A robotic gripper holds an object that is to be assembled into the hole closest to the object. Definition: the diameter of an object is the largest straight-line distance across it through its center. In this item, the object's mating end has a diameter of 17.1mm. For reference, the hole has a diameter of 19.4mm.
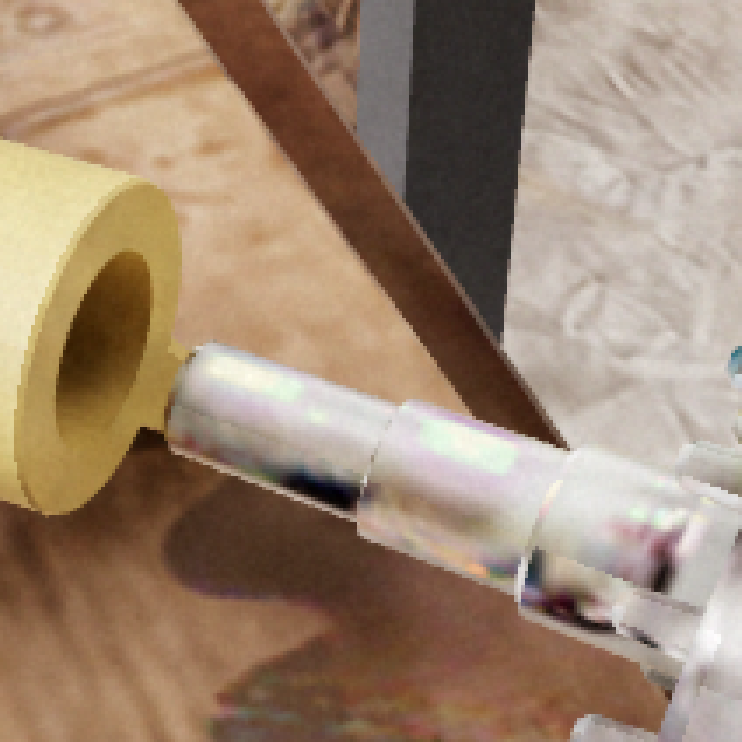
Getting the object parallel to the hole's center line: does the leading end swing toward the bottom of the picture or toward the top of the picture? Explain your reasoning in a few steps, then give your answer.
Leading end at [185, 393]
50 mm back along its center line: [684, 575]
If it were straight, that would be at [690, 551]
The difference has a component of 25.4 px toward the bottom of the picture
At about 11.32 px/mm, that's 25.4 / 11.32 = 2.2 mm
Its back end leans asin(2.2 / 50) = 3° that way, so its leading end points toward the top of the picture
=> down
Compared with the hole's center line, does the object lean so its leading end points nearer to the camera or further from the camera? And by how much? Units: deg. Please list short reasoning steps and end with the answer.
If it were straight, the object would be seen about 70° from end-on
It's seen about 72° from end-on
Its back end leans 72 - 70 = 2° further from the camera, so its leading end points nearer to the camera
=> 2 deg nearer
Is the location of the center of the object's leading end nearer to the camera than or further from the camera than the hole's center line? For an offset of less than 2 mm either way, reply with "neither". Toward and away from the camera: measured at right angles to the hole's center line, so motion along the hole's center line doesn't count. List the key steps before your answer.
Leading end at [185, 393], hole at [105, 351]
Gap along the axis ≈ 5.7 mm
Pushed straight in, it lands at [133, 377]
Its miss has a component of 34.6 px further from the camera
Scale that way ≈ 3.89 px/mm
Offset = 34.6 / 3.89 = 8.9 mm
=> further
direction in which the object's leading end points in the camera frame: [-0.87, -0.37, 0.33]
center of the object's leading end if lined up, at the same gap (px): [159, 368]
